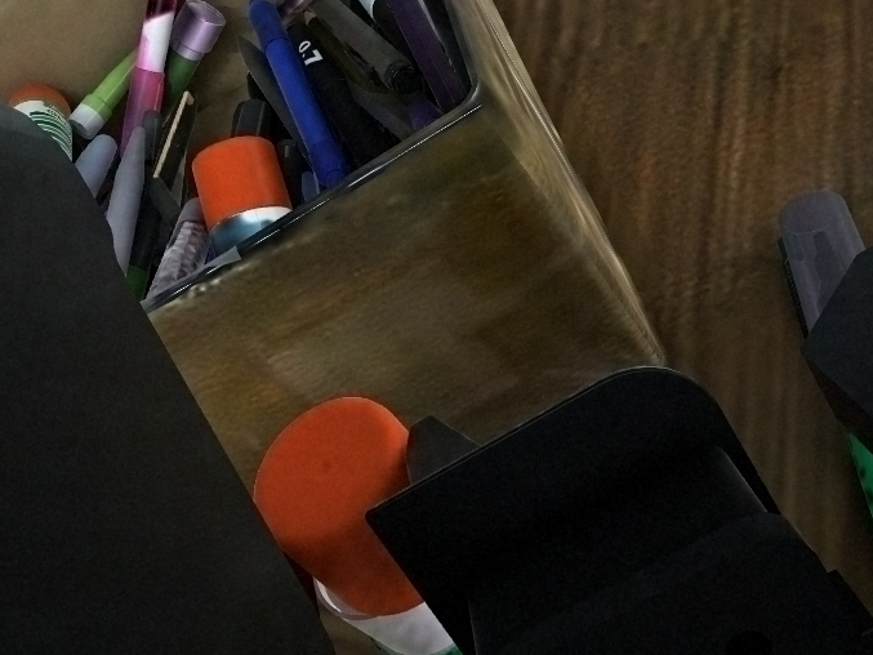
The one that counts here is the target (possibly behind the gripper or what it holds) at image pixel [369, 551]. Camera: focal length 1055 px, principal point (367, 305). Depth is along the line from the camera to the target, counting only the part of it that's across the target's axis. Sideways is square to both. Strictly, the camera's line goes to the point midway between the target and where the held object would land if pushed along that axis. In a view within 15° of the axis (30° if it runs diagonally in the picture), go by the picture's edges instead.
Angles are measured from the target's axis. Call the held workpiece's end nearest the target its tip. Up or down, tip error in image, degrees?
Down 4°
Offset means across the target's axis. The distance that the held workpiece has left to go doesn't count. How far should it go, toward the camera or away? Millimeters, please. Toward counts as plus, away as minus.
-6 mm
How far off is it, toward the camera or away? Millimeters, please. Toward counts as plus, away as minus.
+6 mm
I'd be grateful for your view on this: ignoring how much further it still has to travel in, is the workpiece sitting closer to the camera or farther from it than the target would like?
closer
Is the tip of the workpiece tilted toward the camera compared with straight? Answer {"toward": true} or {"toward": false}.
{"toward": true}
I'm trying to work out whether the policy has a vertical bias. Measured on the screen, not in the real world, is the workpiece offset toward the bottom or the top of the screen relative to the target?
Top
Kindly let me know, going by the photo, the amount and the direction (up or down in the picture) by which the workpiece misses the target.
Up, 4 mm
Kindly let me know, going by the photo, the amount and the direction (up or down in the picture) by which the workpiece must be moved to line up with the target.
Down, 4 mm
